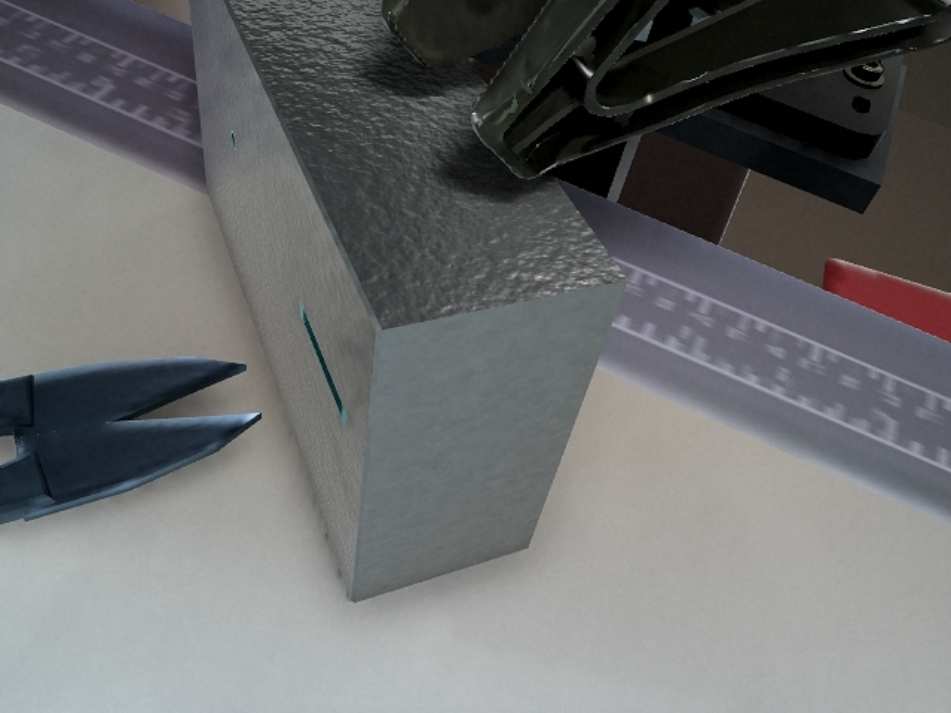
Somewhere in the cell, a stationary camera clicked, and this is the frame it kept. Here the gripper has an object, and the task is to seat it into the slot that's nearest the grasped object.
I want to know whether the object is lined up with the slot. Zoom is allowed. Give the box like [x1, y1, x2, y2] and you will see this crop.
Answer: [0, 180, 510, 690]
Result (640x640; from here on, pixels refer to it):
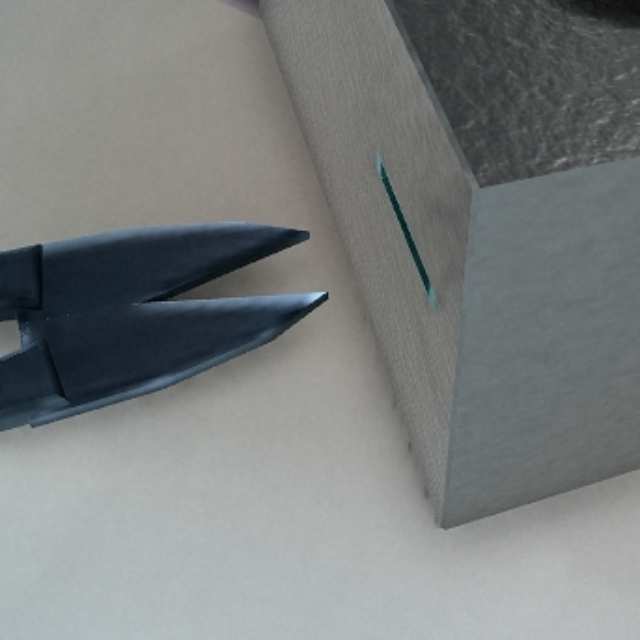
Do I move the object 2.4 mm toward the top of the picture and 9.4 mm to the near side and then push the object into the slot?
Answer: No. Turn the object 7 deg counterclockwise, as seen from its tail end. Then make that move, and guide it straight in.
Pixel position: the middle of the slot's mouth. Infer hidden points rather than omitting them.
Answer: (404, 227)
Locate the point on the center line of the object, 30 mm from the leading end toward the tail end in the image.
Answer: (75, 322)
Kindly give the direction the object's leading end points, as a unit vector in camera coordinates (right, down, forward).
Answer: [0.91, -0.23, 0.34]
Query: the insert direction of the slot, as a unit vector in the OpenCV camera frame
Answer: [0.91, -0.20, 0.36]
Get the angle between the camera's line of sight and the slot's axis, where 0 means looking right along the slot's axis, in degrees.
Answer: 78 deg
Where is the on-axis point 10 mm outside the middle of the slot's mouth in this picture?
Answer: (326, 243)
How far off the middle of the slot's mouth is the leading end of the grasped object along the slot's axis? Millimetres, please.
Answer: 10.2 mm
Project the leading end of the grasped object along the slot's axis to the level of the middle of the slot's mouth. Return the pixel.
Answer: (394, 248)
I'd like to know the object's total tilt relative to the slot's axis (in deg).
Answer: 2 deg
